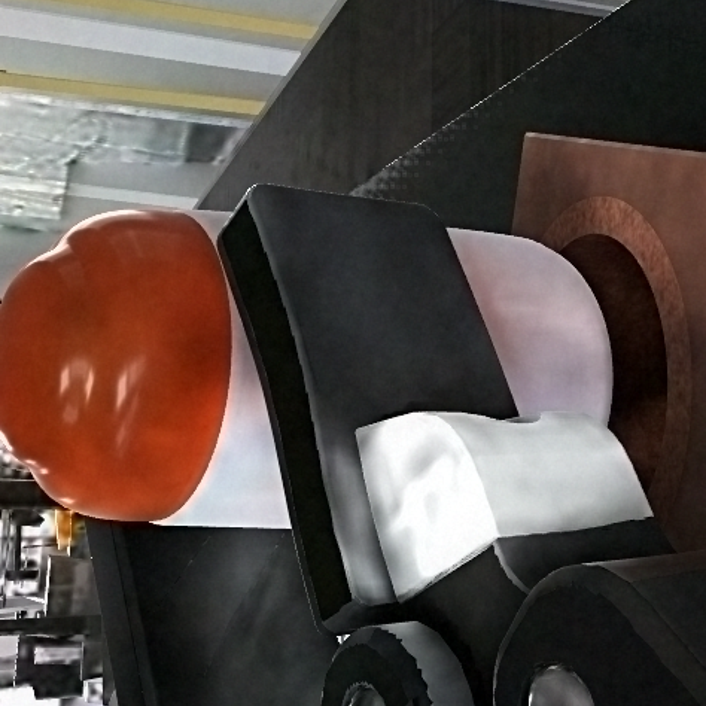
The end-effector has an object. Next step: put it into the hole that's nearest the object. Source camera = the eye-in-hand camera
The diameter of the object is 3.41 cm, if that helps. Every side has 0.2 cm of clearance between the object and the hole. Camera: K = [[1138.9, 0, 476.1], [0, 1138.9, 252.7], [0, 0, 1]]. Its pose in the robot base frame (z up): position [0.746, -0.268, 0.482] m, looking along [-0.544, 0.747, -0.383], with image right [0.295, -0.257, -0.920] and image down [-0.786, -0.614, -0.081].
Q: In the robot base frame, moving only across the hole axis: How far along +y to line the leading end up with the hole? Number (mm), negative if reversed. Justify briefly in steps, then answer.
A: Move down in the image ≈ 0.4 mm, along [-0.73, -0.68, 0.00]
Move farther from the camera ≈ 0.2 mm, along [-0.68, 0.73, 0.00]
y: 0.4 × -0.68 + 0.2 × 0.73 = -0.1 mm
So: -0.1

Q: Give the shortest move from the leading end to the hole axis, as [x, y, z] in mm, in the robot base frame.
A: [-0.4, -0.2, 0.0]

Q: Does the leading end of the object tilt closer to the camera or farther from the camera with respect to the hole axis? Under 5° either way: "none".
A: farther

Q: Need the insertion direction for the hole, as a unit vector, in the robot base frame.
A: [0.00, 0.00, -1.00]
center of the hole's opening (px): x=583, y=387
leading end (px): x=522, y=381
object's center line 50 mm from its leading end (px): x=122, y=362
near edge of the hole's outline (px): x=667, y=391
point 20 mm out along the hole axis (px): x=431, y=381
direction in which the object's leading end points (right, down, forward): [0.76, 0.11, 0.64]
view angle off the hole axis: 62°
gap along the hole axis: 8.3 mm
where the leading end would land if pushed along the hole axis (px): x=584, y=383
